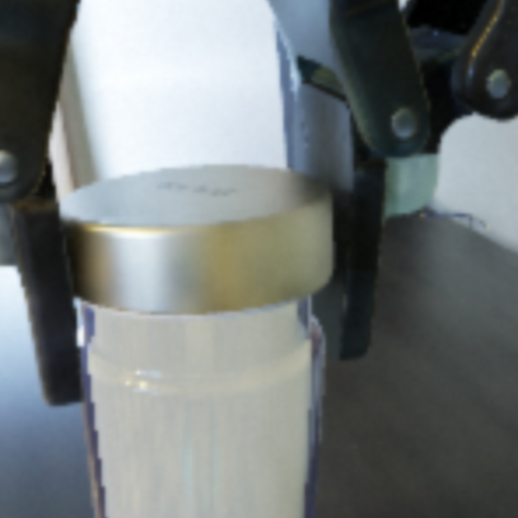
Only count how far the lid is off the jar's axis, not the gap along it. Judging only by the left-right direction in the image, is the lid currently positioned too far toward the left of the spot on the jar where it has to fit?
No

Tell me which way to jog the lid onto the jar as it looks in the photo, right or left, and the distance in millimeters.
Left, 1 millimeter

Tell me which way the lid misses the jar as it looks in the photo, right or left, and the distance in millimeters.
Right, 1 millimeter
